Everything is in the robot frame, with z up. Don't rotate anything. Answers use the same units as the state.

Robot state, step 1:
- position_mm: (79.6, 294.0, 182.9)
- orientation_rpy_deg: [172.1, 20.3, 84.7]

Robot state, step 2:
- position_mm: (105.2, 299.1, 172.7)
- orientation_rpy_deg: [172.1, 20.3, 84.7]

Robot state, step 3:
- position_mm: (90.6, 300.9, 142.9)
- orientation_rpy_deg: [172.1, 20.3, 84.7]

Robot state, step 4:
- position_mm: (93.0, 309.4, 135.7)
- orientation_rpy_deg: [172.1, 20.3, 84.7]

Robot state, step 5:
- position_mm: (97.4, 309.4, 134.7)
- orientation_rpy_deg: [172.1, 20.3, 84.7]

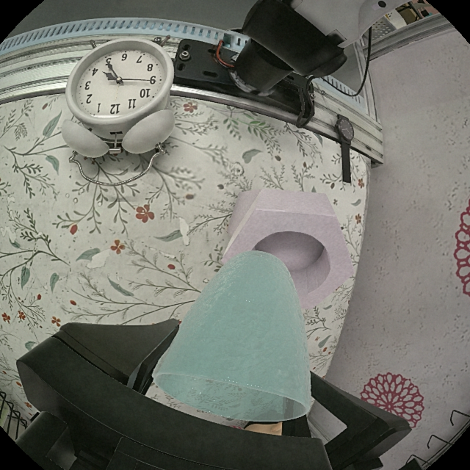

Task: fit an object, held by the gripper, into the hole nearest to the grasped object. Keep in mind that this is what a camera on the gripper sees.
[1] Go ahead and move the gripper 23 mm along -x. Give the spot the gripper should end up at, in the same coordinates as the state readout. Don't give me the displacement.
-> (74.4, 309.4, 134.7)

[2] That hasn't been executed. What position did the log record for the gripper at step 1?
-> (79.6, 294.0, 182.9)

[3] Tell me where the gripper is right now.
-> (97.4, 309.4, 134.7)
